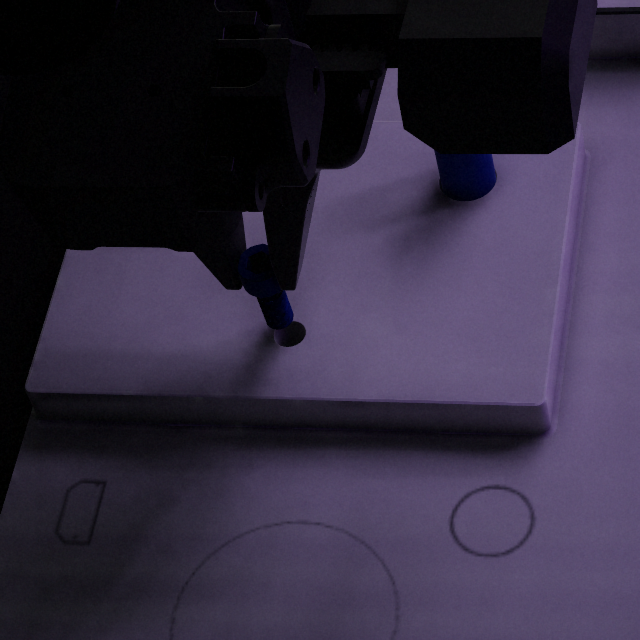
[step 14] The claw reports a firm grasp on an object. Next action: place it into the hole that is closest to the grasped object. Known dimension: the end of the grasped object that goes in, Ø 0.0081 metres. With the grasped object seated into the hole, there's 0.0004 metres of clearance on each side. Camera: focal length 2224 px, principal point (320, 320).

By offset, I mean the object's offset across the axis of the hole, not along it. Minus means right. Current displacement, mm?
1.3 mm
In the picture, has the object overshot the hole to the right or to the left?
It has overshot to the left.
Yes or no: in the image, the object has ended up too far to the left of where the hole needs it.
Yes
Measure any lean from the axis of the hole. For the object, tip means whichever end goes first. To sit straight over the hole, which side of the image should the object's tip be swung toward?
Left
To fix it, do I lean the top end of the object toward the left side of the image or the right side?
Right side
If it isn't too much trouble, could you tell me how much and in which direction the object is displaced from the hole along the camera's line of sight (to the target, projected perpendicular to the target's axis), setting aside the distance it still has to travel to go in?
3.0 mm away from the camera
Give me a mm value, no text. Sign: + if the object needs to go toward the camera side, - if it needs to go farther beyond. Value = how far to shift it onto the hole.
3.0
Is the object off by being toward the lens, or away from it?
Away from the lens, 3.0 mm.
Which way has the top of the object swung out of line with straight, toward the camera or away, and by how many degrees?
Toward the camera, 6°
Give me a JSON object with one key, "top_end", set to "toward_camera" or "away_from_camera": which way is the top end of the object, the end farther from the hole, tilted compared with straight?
{"top_end": "toward_camera"}
